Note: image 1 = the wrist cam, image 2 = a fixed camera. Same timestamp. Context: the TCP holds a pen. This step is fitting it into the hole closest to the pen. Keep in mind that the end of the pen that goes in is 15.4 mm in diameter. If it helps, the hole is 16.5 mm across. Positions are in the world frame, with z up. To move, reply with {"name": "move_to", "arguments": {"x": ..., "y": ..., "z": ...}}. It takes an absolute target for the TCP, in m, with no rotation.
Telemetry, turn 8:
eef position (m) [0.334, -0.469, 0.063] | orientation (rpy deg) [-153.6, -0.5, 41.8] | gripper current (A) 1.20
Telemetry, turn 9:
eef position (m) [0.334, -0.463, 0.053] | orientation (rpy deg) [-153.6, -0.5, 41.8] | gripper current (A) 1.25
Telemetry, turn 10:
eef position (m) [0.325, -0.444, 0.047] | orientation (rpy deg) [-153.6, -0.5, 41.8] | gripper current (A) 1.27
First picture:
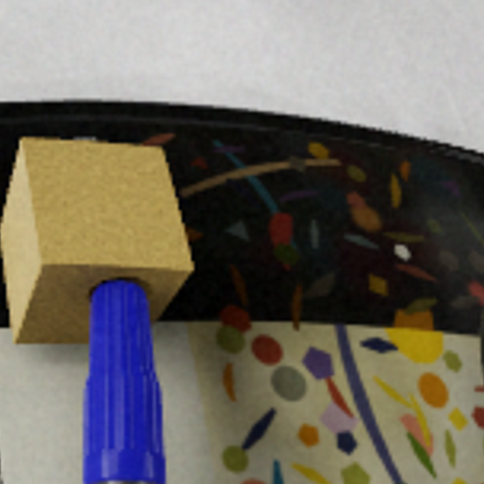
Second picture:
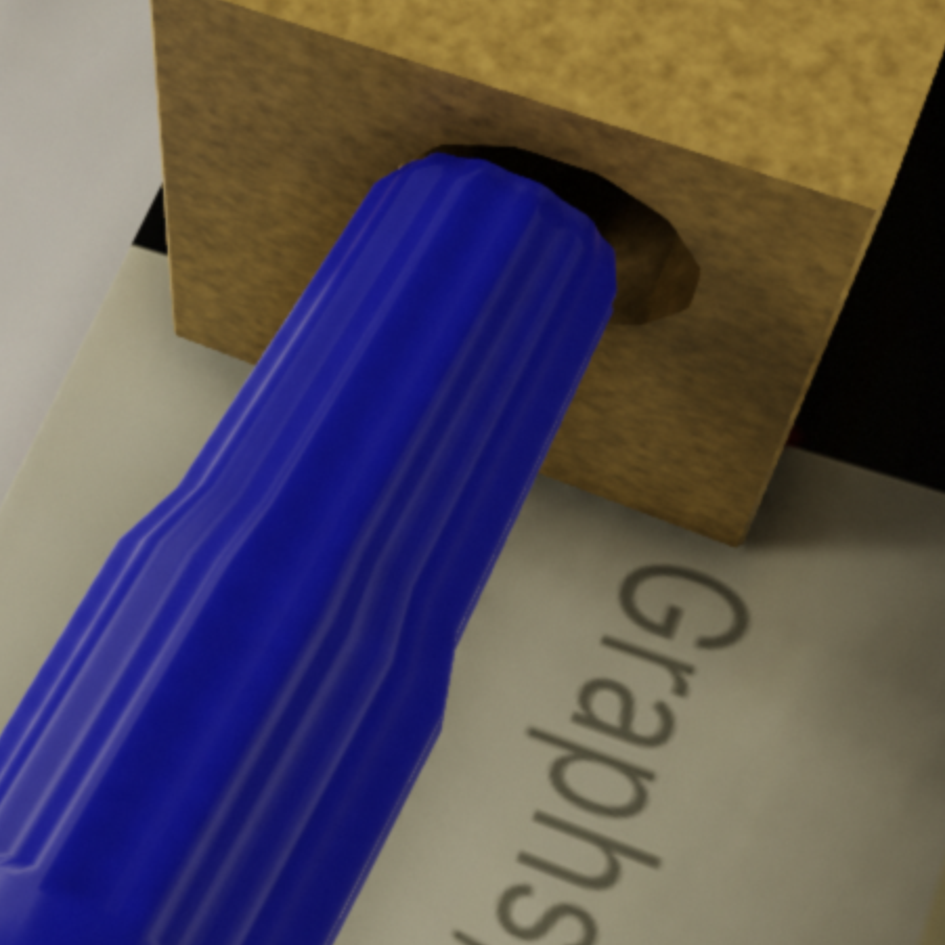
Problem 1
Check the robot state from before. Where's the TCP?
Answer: [0.325, -0.444, 0.047]
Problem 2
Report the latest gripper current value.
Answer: 1.27 A
